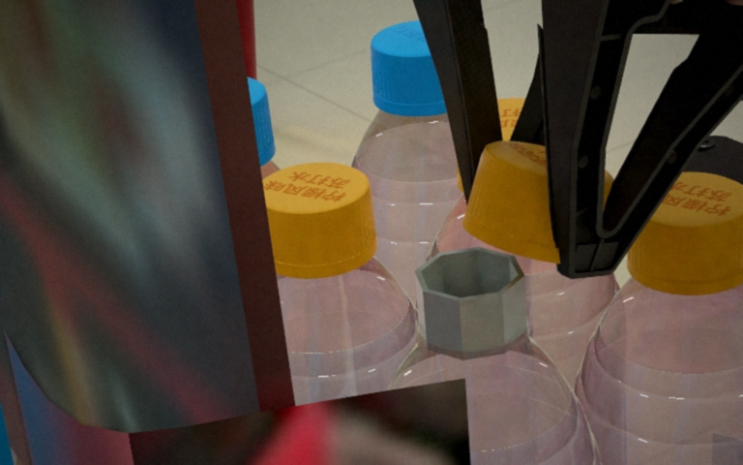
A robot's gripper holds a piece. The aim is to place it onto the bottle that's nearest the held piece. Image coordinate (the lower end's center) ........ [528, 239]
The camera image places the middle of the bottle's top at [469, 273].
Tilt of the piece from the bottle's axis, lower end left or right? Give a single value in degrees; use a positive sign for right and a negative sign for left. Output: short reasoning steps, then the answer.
Lower end at [528, 239]
10 mm back along its center line: [540, 198]
If it were straight, that would be at [527, 200]
The difference has a component of 13.2 px right
At about 4.48 px/mm, that's 13.2 / 4.48 = 2.9 mm
Its rear end leans asin(2.9 / 10) = 17° that way, so its lower end points left
Answer: -17

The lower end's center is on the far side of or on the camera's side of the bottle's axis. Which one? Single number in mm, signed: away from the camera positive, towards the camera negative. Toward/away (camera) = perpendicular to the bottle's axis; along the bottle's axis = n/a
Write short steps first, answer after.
Lower end at [528, 239], bottle at [469, 273]
Gap along the axis ≈ 10.6 mm
Pushed straight on, it lands at [530, 280]
Its miss has a component of 10.5 px towards the camera
Scale that way ≈ 2.11 px/mm
Offset = 10.5 / 2.11 = 5.0 mm
Answer: -5.0

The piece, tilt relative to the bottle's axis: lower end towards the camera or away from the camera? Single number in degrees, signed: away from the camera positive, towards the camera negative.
-12

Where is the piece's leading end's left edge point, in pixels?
[461, 223]

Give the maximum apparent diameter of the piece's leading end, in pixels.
139

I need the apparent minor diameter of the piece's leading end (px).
34
